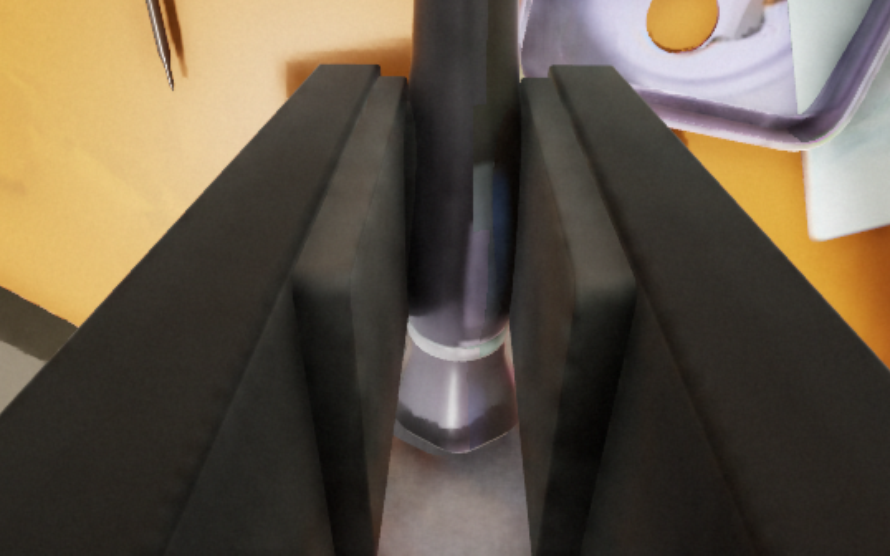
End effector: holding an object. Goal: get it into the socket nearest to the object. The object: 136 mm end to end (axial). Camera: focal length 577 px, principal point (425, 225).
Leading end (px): (456, 404)
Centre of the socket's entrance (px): (443, 403)
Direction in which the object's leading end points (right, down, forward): [0.01, 0.85, 0.53]
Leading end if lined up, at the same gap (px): (443, 376)
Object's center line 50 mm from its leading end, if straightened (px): (466, 37)
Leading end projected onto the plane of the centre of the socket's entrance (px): (455, 432)
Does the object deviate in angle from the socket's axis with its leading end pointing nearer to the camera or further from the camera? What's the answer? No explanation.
Further
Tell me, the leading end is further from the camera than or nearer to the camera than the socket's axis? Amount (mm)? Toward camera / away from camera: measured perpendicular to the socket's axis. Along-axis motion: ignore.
Nearer, 5.6 mm
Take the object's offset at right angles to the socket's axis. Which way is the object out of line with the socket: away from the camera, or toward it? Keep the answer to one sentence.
It is out of line toward the camera.
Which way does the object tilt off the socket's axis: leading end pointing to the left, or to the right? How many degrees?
0°
